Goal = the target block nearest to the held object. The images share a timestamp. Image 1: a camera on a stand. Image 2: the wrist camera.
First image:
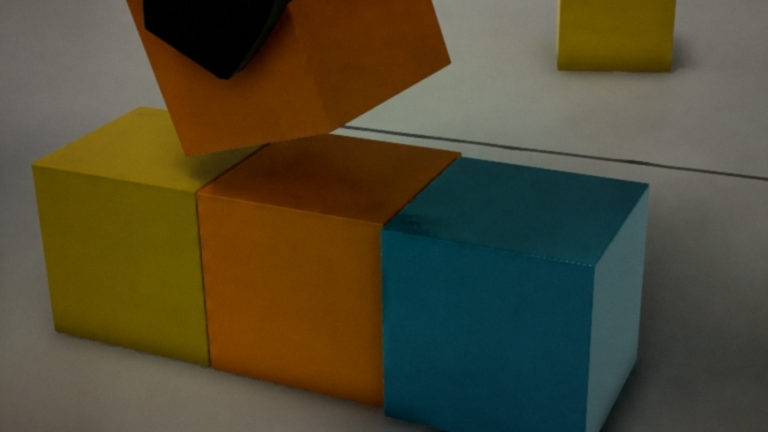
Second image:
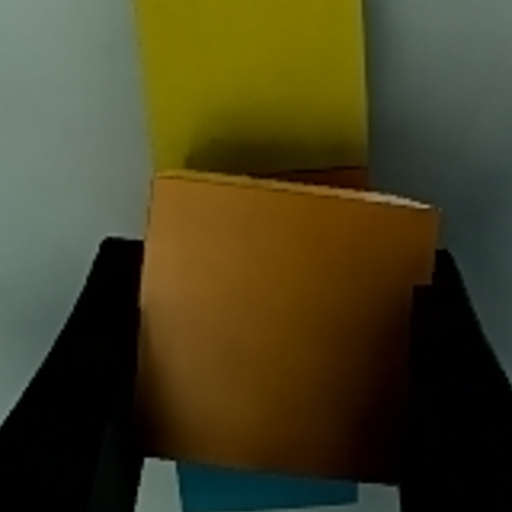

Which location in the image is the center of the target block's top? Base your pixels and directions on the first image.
(333, 171)
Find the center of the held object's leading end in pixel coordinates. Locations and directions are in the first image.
(319, 110)
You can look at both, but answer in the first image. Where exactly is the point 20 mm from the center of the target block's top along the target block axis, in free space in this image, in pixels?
(330, 76)
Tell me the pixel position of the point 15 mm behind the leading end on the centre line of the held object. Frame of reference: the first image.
(294, 38)
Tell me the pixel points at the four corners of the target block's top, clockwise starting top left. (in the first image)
(194, 192), (292, 127), (463, 151), (384, 224)
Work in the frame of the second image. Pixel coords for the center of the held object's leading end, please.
(269, 292)
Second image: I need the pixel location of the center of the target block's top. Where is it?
(268, 273)
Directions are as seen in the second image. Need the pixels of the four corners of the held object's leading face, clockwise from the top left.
(172, 168), (393, 195), (362, 410), (147, 385)
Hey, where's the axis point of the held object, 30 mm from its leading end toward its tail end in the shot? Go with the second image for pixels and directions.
(277, 323)
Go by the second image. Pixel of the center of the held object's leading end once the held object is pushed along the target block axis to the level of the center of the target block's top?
(266, 261)
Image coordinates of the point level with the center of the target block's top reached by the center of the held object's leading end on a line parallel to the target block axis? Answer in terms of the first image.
(321, 170)
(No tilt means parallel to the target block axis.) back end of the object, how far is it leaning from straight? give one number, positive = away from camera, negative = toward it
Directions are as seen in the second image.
-19°
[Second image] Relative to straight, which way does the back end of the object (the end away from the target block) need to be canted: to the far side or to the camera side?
Far side
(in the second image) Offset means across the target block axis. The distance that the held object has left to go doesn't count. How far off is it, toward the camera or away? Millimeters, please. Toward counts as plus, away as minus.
+2.6 mm
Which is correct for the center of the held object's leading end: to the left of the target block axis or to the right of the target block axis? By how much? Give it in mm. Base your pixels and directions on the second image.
left, 0.2 mm
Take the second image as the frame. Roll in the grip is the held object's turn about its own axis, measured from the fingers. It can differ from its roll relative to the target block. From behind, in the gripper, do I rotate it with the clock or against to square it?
against
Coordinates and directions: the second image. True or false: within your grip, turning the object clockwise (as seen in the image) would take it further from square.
True
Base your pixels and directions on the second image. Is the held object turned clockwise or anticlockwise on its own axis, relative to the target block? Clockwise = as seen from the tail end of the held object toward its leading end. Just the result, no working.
clockwise
